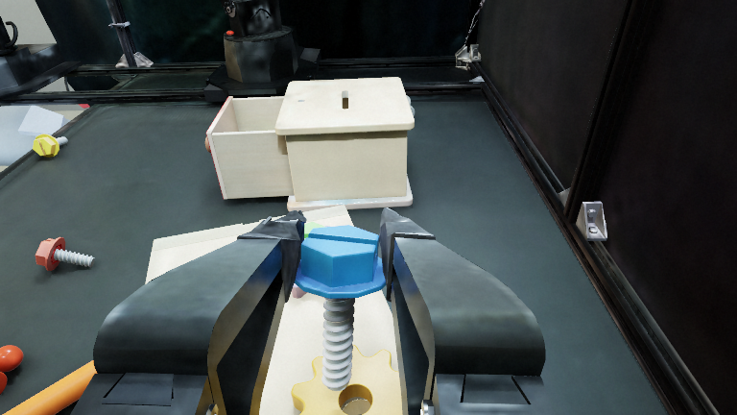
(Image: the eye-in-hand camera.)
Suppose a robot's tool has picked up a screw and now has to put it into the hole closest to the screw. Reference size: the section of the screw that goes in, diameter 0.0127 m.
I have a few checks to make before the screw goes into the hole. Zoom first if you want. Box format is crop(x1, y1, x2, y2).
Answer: crop(240, 215, 440, 415)
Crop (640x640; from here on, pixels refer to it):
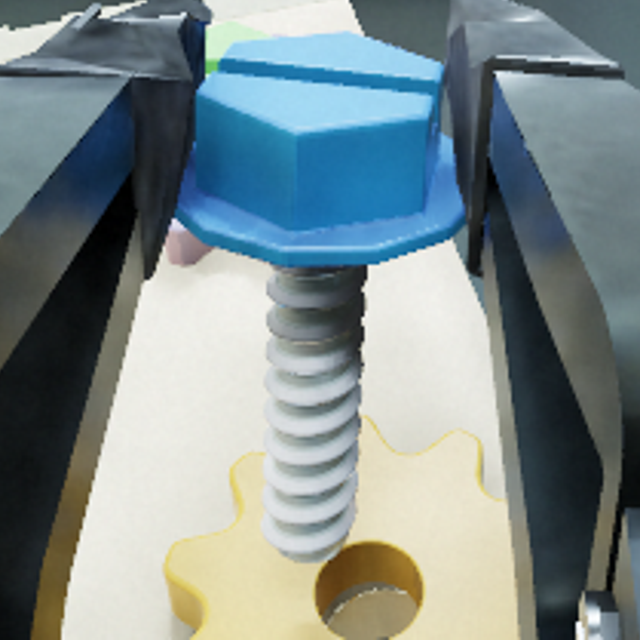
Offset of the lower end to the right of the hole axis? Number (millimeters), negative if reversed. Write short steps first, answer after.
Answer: Lower end at (308, 531), hole at (368, 591)
Gap along the axis ≈ 12.7 mm
Pushed straight in, it lands at (315, 591)
Its miss has a component of 53.5 px to the left
Scale that way ≈ 8.03 px/mm
Offset = 53.5 / 8.03 = 6.7 mm
So: -6.7
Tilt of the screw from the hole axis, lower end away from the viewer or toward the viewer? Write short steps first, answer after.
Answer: Lower end at (308, 531)
50 mm back along its center line: (321, 153)
If it were straight, that would be at (274, 231)
The difference has a component of 87.5 px away from the viewer
At about 6.72 px/mm, that's 87.5 / 6.72 = 13.0 mm
Its tail end leans asin(13.0 / 50) = 15° that way, so its lower end points toward the viewer
So: toward
